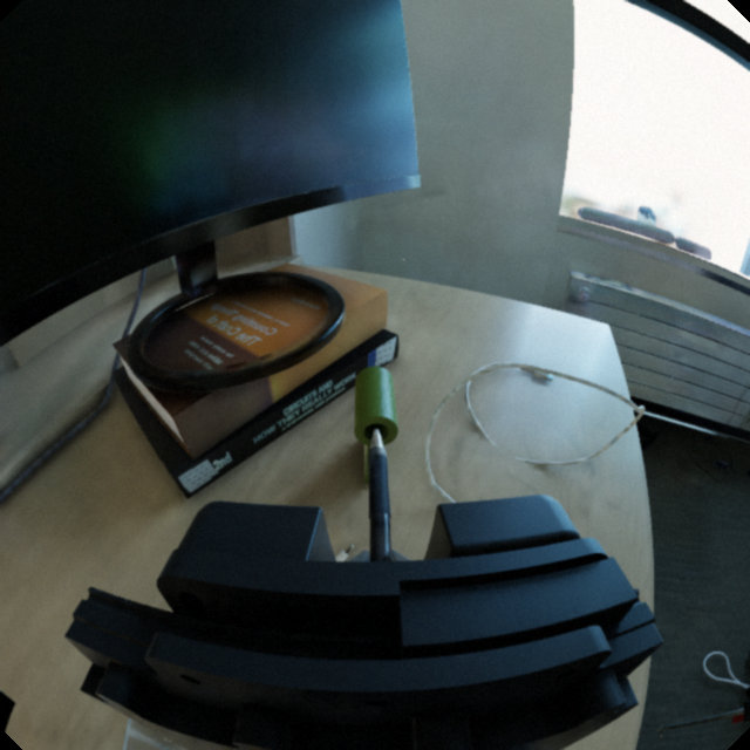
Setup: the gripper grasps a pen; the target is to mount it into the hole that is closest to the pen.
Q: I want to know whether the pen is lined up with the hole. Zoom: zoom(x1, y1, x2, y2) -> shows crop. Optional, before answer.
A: zoom(310, 360, 440, 490)
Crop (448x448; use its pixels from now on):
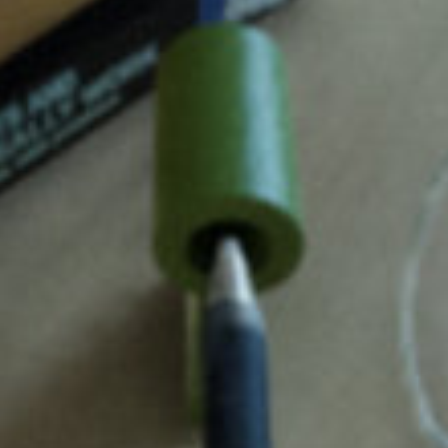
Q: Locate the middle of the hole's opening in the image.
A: [228, 250]
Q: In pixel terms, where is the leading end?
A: [229, 243]
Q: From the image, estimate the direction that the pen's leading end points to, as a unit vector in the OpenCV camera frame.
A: [-0.01, -0.63, 0.77]
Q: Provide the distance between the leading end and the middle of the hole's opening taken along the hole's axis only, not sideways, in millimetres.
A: 7.8 mm
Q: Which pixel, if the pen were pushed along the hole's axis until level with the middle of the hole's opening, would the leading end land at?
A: [227, 211]
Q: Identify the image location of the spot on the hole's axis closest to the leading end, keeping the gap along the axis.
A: [229, 281]
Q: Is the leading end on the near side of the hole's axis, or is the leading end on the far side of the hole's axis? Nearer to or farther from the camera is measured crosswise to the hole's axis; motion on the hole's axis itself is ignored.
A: near side
